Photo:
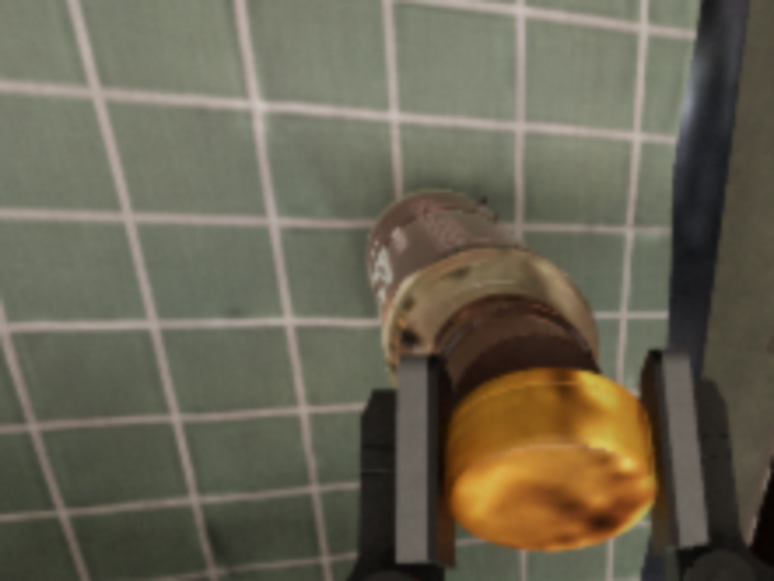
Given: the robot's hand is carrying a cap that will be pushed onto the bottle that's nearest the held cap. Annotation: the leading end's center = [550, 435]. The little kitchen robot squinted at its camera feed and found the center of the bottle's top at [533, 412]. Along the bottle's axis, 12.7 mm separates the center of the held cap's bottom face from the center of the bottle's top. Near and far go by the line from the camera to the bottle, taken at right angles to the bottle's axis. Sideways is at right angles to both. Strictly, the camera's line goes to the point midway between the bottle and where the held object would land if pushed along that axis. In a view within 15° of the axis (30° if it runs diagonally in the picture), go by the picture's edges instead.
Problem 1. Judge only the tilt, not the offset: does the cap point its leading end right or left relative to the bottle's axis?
right
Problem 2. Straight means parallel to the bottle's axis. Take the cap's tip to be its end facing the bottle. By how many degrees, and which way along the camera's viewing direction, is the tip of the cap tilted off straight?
22° toward the camera
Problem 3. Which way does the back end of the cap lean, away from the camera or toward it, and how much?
Away from the camera, 22 degrees.
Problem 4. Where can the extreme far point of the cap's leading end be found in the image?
[591, 481]
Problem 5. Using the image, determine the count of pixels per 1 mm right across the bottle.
4.7
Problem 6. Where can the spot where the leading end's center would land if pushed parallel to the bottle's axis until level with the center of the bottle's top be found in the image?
[535, 411]
